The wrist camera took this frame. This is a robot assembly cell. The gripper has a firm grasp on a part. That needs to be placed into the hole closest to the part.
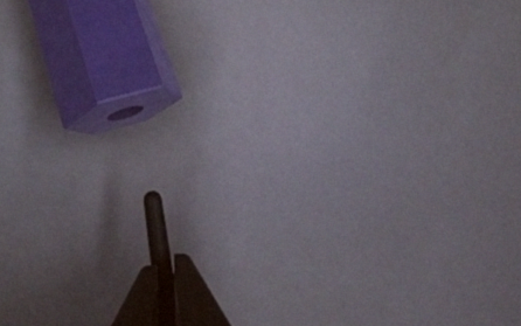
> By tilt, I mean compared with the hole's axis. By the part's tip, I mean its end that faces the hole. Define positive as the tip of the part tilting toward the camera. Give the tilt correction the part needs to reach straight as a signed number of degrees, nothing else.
-22.0
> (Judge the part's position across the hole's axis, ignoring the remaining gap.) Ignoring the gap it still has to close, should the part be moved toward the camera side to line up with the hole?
Yes
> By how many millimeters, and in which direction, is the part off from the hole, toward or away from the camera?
7.6 mm away from the camera
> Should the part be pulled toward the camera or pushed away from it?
pulled
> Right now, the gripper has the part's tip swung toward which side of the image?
Right
